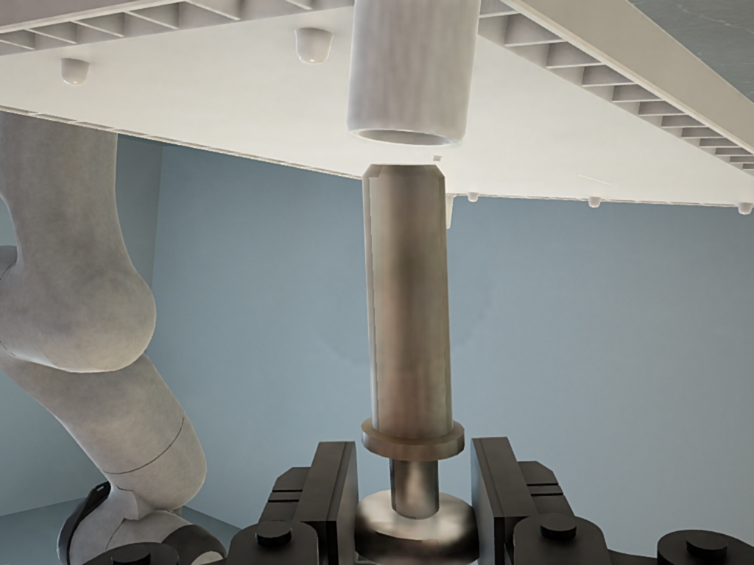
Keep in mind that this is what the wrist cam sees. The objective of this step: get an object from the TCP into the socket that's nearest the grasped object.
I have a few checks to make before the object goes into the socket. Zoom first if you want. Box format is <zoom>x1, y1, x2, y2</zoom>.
<zoom>260, 100, 640, 480</zoom>
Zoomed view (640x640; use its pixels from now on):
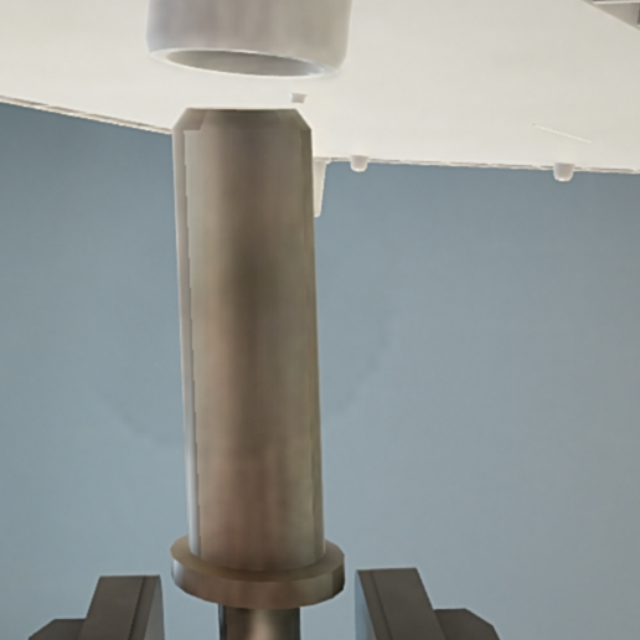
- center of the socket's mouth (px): x=244, y=63
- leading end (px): x=240, y=104
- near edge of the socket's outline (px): x=245, y=52
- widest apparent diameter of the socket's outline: 151 px
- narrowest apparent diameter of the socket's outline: 21 px
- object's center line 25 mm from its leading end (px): x=241, y=348
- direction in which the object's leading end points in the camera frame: [-0.01, -0.97, -0.24]
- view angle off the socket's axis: 82.4 degrees
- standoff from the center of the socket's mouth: 4 mm
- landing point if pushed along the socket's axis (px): x=244, y=61
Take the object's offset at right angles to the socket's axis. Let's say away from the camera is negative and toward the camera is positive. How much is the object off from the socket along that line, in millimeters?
+2 mm
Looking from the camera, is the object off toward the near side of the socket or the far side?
Near side
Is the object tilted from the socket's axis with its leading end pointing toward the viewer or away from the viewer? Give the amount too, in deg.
11.5 degrees toward
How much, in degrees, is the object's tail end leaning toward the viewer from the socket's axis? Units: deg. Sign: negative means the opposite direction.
-11.5
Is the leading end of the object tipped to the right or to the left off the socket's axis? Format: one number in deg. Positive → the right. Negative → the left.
-5.6
